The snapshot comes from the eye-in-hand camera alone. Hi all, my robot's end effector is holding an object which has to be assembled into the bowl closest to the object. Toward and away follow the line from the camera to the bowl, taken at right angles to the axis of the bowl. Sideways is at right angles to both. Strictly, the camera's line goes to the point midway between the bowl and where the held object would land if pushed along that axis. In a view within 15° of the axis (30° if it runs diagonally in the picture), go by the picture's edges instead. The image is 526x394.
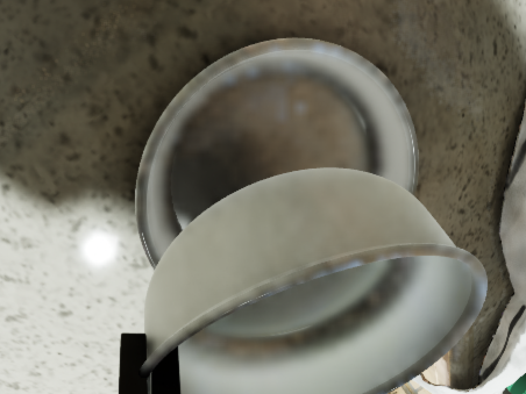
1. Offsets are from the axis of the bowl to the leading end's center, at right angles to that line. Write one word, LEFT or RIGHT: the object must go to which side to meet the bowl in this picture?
RIGHT
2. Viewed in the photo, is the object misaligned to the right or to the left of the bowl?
Left
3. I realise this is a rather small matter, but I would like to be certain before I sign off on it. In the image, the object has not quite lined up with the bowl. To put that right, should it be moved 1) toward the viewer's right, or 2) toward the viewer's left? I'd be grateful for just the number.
1
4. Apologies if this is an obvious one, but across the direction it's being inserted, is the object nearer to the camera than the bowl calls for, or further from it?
further
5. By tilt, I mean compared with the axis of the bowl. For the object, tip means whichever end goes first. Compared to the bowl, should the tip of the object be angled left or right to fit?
Left.
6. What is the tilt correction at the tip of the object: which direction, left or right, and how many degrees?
Left, 12°
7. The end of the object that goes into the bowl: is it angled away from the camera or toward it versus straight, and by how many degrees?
Toward the camera, 11°
